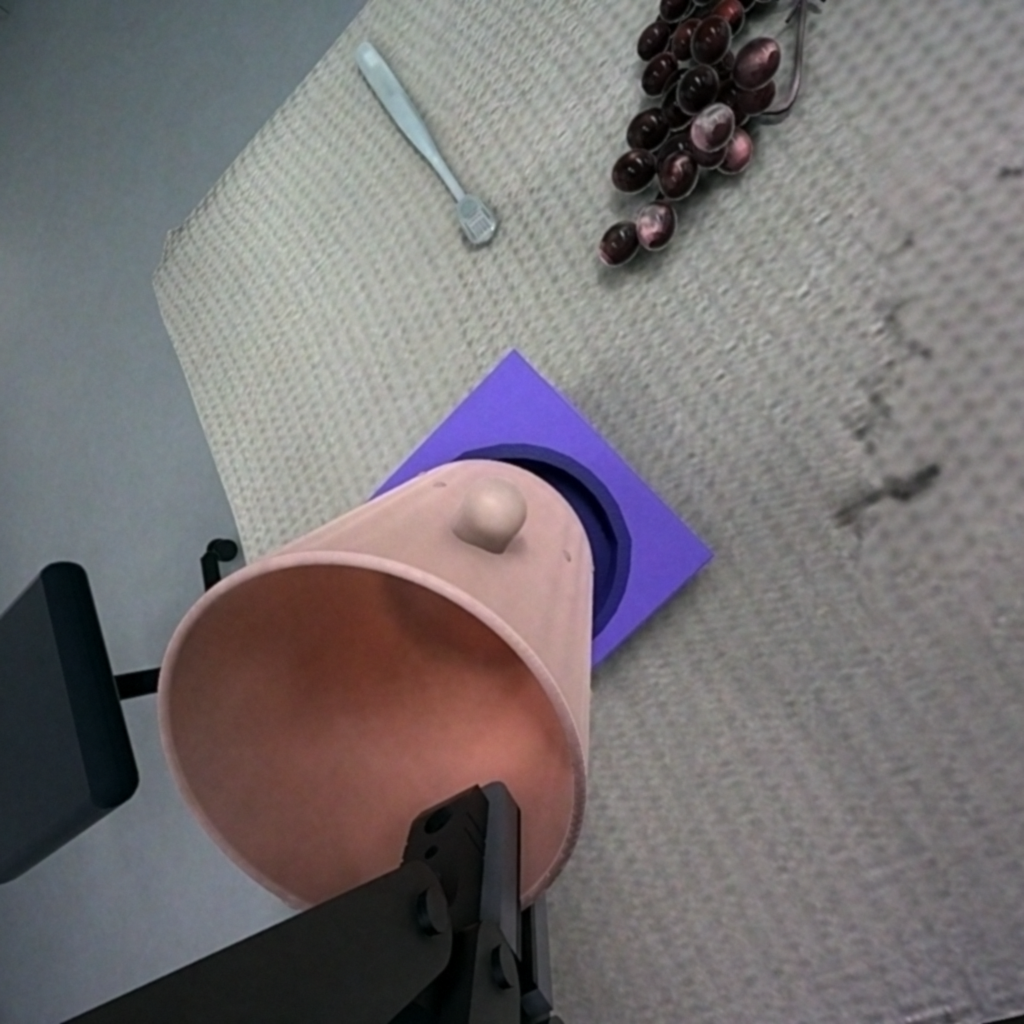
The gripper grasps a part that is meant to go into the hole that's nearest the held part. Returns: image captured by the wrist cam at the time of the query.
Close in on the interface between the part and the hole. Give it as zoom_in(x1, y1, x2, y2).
zoom_in(240, 280, 810, 850)
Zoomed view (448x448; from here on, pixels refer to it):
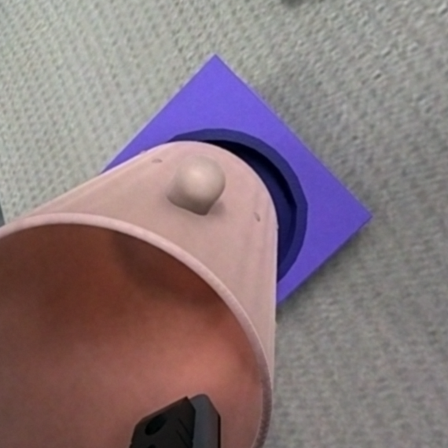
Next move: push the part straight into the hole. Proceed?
Not yet. Tilt the part's rear end 11° right and 7° up in the image, pivoting on its leading end. Shift the part 11.2 mm right and 3.8 mm down in the image. Then slide it straight in.
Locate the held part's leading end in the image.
[191, 224]
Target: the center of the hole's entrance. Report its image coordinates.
[216, 219]
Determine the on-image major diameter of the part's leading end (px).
169
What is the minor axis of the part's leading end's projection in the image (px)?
154
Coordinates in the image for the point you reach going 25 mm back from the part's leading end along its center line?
[176, 248]
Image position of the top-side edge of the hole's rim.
[216, 137]
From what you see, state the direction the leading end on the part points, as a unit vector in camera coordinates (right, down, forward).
[0.18, -0.27, 0.95]
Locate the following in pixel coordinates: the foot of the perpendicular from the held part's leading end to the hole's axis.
[217, 232]
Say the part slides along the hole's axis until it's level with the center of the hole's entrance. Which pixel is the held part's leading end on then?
[193, 212]
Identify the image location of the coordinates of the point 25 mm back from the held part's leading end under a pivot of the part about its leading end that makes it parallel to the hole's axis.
[188, 240]
